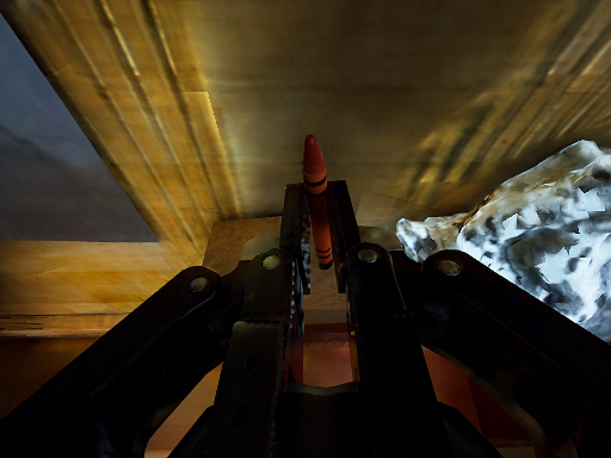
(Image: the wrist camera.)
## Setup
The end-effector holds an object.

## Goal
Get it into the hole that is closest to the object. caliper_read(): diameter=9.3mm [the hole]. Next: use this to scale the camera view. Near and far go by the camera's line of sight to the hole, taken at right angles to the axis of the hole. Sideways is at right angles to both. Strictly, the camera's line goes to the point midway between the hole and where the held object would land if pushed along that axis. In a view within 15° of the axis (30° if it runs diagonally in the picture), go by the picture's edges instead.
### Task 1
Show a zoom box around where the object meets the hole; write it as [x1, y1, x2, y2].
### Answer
[270, 190, 390, 310]
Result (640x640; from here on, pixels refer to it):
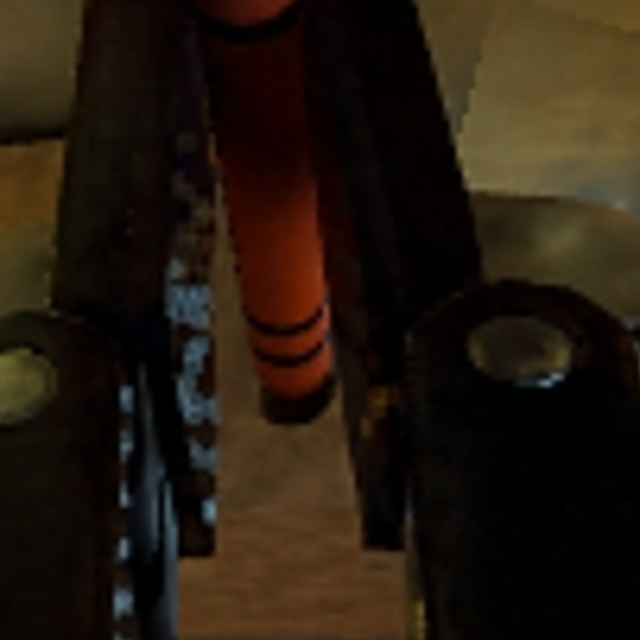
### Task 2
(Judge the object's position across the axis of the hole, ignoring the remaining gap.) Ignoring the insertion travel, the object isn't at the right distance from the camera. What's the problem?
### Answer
It's too close to the camera.
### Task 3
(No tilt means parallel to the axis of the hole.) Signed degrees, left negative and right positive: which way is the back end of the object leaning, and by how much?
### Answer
+9.3°
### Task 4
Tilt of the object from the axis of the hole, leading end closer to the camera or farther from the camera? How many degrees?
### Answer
farther, 4.9 degrees
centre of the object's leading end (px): (291, 364)
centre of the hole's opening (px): (292, 387)
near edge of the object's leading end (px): (308, 395)
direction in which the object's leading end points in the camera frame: [0.10, 0.50, 0.86]
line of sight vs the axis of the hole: 27.2 degrees
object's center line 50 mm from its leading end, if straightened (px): (137, 90)
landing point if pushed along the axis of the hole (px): (323, 421)
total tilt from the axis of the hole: 10.5 degrees
